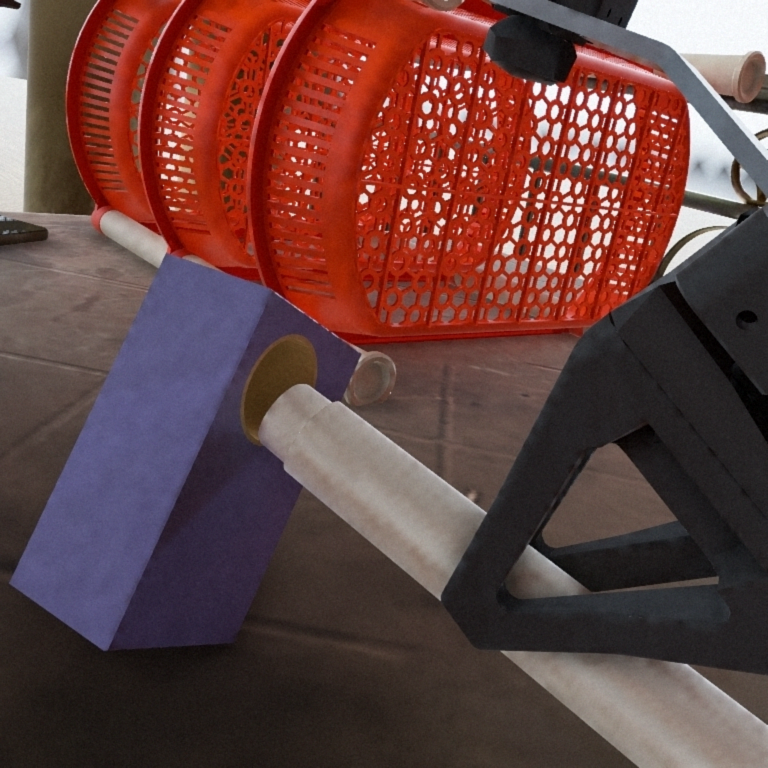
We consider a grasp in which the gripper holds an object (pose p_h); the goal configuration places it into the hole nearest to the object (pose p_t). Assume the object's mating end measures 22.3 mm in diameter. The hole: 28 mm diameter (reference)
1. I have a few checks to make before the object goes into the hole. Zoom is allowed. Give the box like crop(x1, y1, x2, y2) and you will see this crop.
crop(130, 250, 550, 670)
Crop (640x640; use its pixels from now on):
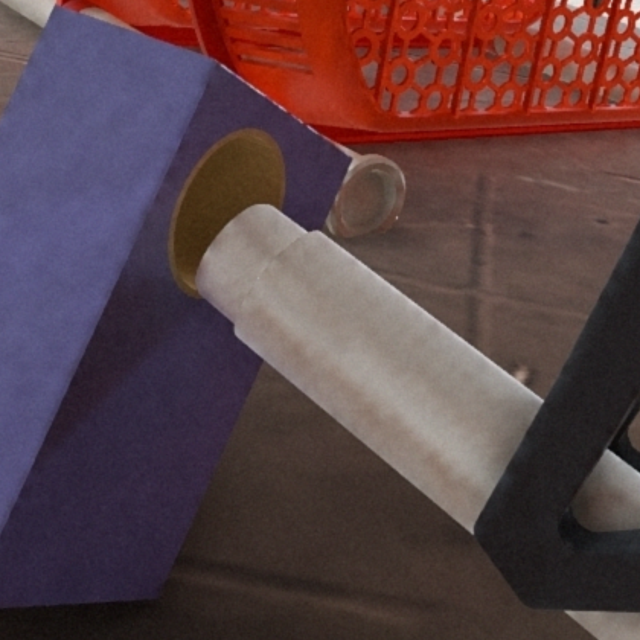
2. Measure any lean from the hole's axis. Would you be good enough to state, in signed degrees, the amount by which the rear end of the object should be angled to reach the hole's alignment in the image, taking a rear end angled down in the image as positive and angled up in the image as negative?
-14°
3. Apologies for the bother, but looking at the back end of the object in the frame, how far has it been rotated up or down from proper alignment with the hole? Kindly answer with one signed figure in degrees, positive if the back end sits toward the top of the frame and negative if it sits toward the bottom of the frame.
-14°
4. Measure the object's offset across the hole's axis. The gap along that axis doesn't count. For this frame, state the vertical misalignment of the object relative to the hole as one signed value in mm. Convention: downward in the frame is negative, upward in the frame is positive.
-5 mm
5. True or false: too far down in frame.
True
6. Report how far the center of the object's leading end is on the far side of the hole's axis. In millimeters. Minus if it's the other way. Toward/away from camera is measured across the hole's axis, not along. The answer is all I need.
-2
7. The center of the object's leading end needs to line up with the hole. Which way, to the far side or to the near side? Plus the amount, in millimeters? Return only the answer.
2 mm to the far side
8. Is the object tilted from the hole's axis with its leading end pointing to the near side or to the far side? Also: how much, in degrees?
12 degrees to the near side
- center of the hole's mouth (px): [230, 214]
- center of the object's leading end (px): [232, 247]
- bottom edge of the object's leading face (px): [198, 292]
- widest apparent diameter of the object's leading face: 114 px
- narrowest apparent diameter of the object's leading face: 40 px
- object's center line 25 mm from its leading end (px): [346, 337]
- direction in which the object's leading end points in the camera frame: [-0.77, -0.58, 0.28]
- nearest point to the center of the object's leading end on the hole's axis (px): [249, 222]
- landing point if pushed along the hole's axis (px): [213, 238]
